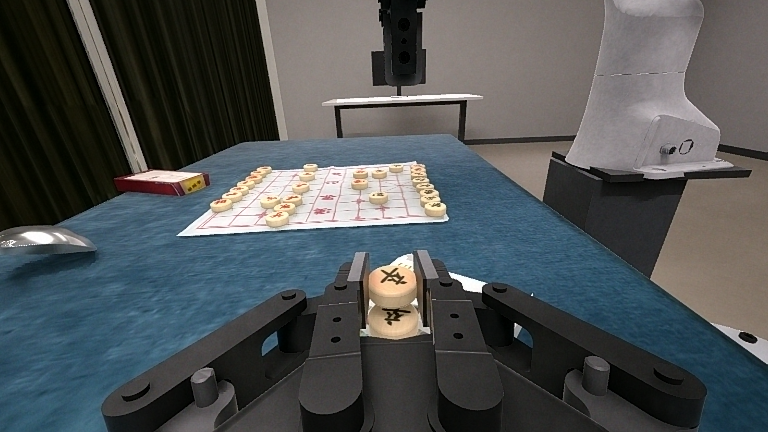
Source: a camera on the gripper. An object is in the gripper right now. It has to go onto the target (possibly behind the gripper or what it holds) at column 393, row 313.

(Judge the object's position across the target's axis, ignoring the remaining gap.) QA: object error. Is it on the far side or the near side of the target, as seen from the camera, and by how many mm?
Far side, 6 mm
